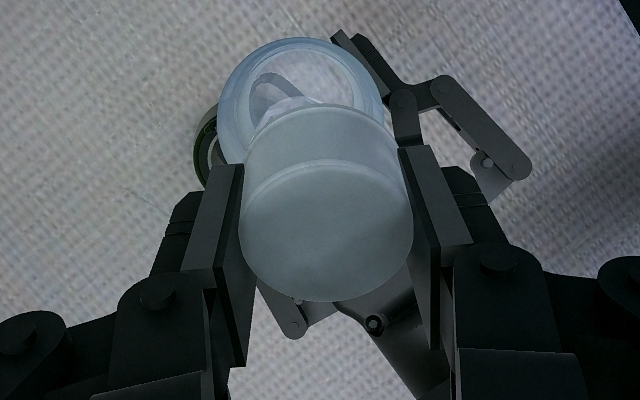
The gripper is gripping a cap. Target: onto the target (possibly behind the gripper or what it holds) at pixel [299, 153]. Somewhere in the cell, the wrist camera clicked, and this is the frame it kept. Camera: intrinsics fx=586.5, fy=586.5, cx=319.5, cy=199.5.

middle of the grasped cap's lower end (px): (322, 177)
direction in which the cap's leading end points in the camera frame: [-0.03, -0.56, 0.83]

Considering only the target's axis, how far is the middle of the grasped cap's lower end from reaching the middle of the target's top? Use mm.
Can't tell exactly from nearly end-on: roughly 21 to 37 mm. A look from the side would help.
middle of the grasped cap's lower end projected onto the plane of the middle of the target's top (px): (319, 153)

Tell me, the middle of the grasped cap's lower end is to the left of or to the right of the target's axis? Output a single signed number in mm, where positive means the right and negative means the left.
5

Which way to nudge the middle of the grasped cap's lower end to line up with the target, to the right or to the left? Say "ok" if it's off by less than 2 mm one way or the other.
left

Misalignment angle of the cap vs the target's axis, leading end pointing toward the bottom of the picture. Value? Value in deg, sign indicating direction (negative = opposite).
-20
